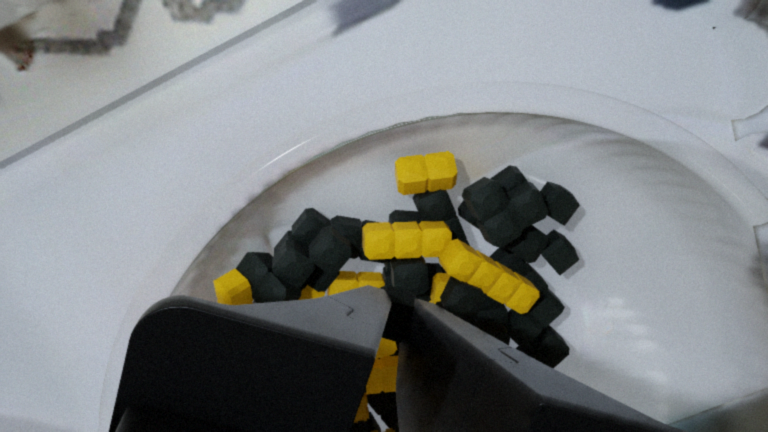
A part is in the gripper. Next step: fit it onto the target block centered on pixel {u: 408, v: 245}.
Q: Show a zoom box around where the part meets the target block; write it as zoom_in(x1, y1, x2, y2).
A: zoom_in(240, 130, 520, 410)
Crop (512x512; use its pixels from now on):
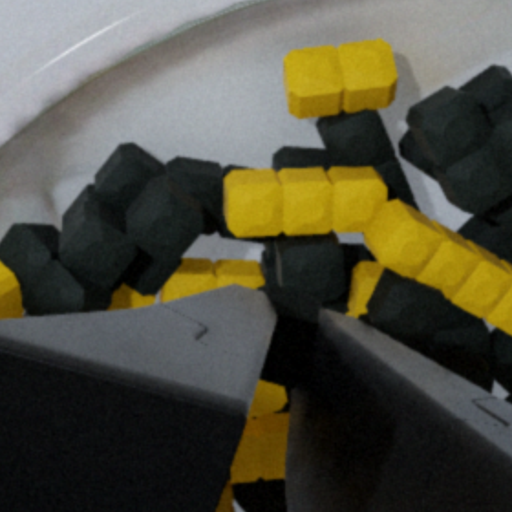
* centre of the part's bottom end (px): (281, 322)
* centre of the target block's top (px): (308, 211)
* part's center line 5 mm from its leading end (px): (281, 343)
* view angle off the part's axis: 28°
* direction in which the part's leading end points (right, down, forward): [0.02, -0.37, 0.93]
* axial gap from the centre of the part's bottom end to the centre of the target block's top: 34.6 mm
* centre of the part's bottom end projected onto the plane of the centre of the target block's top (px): (248, 211)
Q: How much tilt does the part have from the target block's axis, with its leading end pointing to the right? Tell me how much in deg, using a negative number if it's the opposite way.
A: 8
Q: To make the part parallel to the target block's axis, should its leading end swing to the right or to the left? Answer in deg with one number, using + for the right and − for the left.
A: -8
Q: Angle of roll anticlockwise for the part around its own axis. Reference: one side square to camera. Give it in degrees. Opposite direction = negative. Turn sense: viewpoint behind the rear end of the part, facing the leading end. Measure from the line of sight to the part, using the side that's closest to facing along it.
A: -17
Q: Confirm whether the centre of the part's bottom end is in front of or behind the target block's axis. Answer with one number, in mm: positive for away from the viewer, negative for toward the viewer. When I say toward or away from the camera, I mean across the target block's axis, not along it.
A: -2.7
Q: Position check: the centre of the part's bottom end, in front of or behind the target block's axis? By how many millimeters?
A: in front, 2.7 mm
